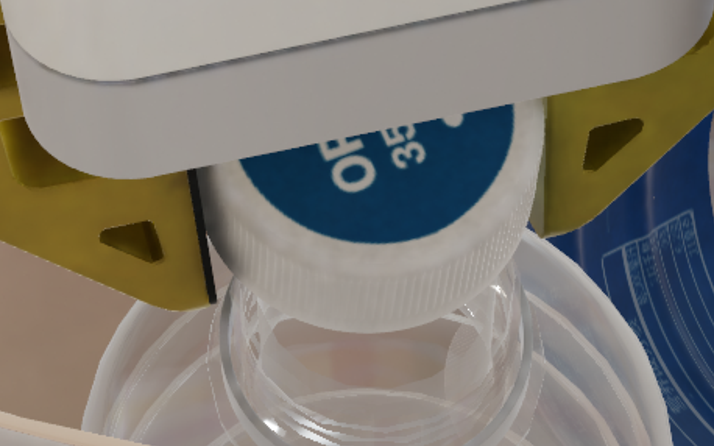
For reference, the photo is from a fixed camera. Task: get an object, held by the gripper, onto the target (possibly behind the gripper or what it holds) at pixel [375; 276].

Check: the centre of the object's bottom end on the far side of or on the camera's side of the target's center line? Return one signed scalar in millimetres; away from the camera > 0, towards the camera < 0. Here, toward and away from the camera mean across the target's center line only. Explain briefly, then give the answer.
Bottom at [363, 173], target at [375, 276]
Gap along the axis ≈ 13.1 mm
Pushed straight on, it lands at [362, 235]
Its miss has a component of 40.8 px away from the camera
Scale that way ≈ 9.72 px/mm
Offset = 40.8 / 9.72 = 4.2 mm
So: 4.2

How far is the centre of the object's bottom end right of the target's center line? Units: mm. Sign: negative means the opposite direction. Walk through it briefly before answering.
Bottom at [363, 173], target at [375, 276]
Gap along the axis ≈ 13.1 mm
Pushed straight on, it lands at [362, 235]
Its miss has a component of 13.4 px left
Scale that way ≈ 10.77 px/mm
Offset = 13.4 / 10.77 = 1.2 mm
So: -1.2

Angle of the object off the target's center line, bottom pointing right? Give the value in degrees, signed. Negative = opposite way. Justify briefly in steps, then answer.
Bottom at [363, 173]
10 mm back along its center line: [367, 131]
If it were straight, that would be at [363, 123]
The difference has a component of 4.5 px right
At about 11.54 px/mm, that's 4.5 / 11.54 = 0.4 mm
Its tail end leans asin(0.4 / 10) = 2° that way, so its bottom points left
So: -2

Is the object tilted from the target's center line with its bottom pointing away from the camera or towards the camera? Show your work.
Bottom at [363, 173]
10 mm back along its center line: [367, 131]
If it were straight, that would be at [363, 123]
The difference has a component of 8.5 px towards the camera
At about 10.21 px/mm, that's 8.5 / 10.21 = 0.8 mm
Its tail end leans asin(0.8 / 10) = 5° that way, so its bottom points away from the camera
So: away

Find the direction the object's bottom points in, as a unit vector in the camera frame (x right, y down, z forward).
[0.07, 0.38, 0.92]

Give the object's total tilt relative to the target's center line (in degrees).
5
